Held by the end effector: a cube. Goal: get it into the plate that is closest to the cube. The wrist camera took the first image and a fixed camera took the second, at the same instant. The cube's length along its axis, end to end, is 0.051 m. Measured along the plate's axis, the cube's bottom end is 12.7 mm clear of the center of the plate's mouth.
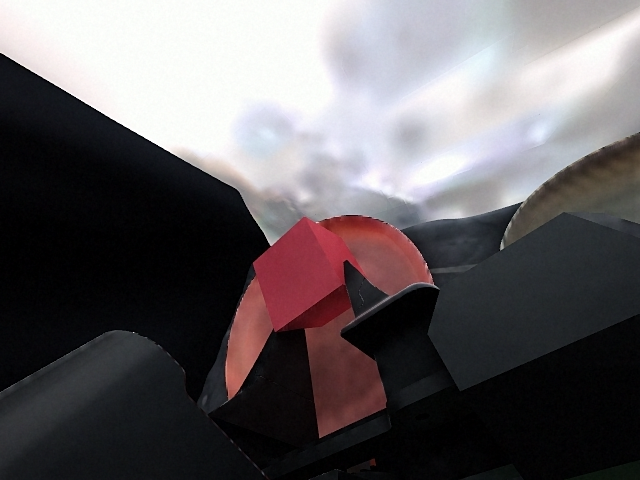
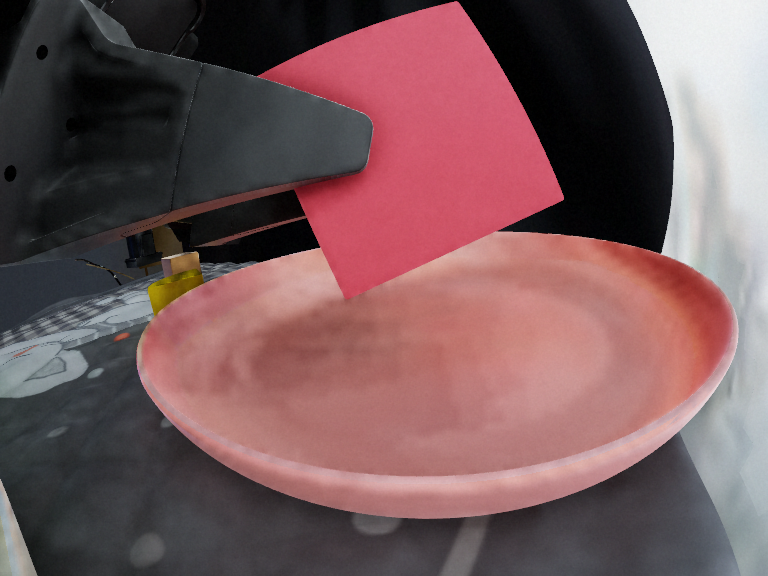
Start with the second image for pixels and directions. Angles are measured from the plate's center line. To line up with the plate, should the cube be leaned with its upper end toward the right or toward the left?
Its upper end should be leaned toward the right.

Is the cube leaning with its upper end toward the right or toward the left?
Its upper end is leaning toward the left.

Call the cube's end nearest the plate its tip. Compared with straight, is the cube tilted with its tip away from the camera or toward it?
It's tilted with its tip toward the camera.

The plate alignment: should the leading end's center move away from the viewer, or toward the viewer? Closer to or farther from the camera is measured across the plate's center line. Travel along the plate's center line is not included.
Away

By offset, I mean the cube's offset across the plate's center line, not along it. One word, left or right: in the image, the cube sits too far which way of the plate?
right

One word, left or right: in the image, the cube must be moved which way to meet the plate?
left
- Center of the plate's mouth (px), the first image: (308, 304)
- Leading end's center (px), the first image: (332, 280)
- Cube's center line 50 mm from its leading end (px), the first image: (291, 272)
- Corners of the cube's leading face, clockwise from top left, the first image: (298, 272), (341, 237), (376, 291), (322, 327)
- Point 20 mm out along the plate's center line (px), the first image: (293, 295)
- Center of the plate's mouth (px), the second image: (433, 266)
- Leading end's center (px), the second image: (441, 244)
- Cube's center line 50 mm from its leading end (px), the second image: (361, 82)
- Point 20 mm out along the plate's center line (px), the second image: (429, 210)
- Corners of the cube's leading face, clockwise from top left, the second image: (361, 274), (493, 214), (566, 200), (346, 302)
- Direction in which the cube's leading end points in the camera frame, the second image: [0.42, 0.90, 0.13]
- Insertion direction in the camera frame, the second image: [0.10, 0.96, 0.26]
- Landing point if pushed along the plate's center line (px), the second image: (444, 291)
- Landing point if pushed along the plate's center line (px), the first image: (340, 287)
